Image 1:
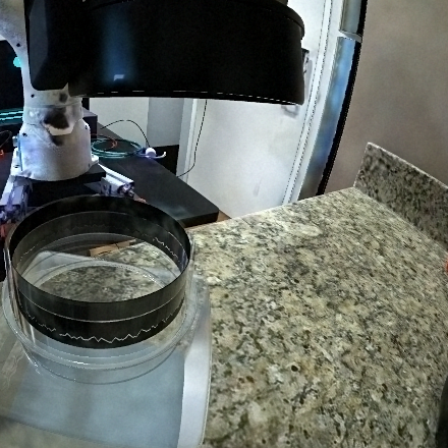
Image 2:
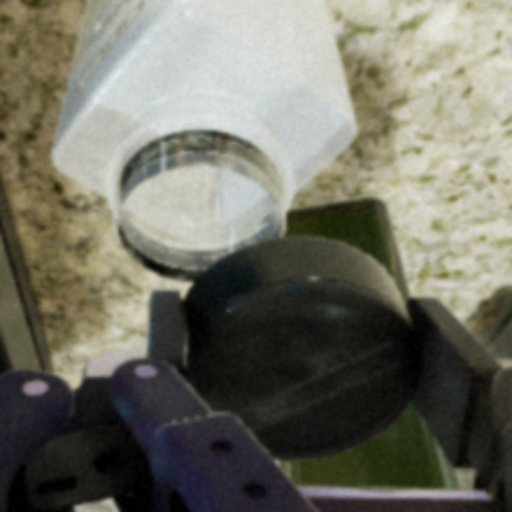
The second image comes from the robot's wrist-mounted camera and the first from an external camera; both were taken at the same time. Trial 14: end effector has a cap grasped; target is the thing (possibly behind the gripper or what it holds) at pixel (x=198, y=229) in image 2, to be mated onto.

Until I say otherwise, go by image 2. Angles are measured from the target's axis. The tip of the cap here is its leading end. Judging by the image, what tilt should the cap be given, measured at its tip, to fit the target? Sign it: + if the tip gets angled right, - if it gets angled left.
3°

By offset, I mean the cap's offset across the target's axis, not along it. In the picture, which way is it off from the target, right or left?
right

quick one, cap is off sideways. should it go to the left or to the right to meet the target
to the left

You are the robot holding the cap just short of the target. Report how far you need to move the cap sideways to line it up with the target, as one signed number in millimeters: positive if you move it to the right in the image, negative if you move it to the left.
-21.9 mm

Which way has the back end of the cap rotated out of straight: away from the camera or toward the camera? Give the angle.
Toward the camera, 11°
